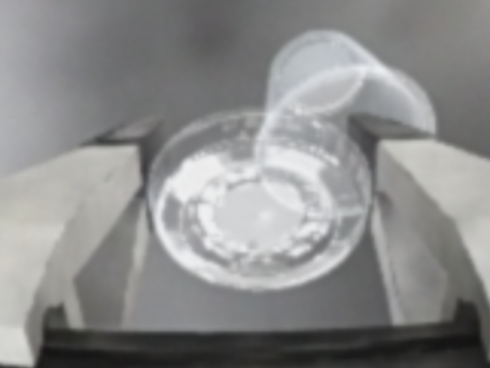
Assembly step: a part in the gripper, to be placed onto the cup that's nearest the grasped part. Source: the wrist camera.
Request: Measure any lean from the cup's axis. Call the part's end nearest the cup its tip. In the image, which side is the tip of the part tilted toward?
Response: Right

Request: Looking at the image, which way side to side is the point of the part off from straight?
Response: Right

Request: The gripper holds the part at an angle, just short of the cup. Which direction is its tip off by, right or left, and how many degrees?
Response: Right, 7 degrees

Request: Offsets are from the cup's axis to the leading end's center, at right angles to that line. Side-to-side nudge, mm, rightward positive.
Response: 22 mm

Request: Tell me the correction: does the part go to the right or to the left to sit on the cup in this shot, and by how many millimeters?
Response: To the right, 22 millimeters

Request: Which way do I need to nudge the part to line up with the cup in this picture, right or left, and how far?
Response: Right, 22 mm

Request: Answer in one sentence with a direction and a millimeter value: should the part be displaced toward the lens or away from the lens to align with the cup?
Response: It should be displaced 6 mm away from the lens.

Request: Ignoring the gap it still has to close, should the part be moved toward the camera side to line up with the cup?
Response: No

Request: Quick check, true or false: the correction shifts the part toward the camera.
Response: False
